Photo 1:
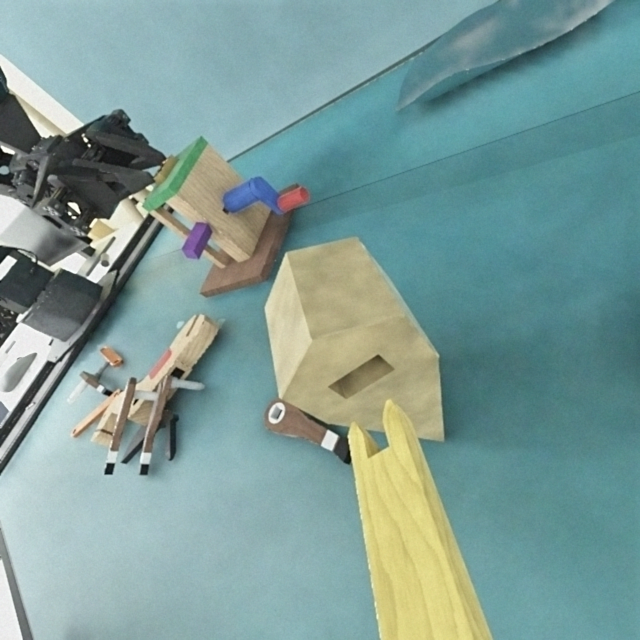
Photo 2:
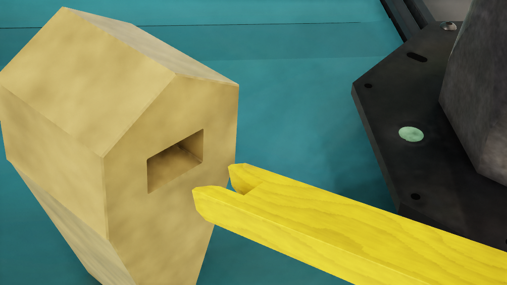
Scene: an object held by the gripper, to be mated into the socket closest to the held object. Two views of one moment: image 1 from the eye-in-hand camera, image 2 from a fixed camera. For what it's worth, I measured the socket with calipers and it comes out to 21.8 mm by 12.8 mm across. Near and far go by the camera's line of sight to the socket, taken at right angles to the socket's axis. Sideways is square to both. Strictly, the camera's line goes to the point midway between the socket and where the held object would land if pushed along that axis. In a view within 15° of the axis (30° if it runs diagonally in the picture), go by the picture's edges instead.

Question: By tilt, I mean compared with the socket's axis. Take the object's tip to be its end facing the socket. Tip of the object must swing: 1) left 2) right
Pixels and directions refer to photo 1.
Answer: 1
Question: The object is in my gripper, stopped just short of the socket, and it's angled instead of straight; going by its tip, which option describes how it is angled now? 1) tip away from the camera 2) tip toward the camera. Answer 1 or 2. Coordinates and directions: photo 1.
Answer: 1
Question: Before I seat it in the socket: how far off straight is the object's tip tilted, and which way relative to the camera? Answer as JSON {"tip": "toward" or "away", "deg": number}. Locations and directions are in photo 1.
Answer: {"tip": "away", "deg": 14}
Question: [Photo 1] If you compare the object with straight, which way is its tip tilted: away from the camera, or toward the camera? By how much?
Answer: Away from the camera, 14 degrees
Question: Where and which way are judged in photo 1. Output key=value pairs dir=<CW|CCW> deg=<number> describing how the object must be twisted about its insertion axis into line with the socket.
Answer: dir=CW deg=2
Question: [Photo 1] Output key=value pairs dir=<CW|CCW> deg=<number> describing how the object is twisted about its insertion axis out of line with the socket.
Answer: dir=CCW deg=2
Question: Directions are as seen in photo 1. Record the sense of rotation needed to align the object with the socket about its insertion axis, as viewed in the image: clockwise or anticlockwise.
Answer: clockwise
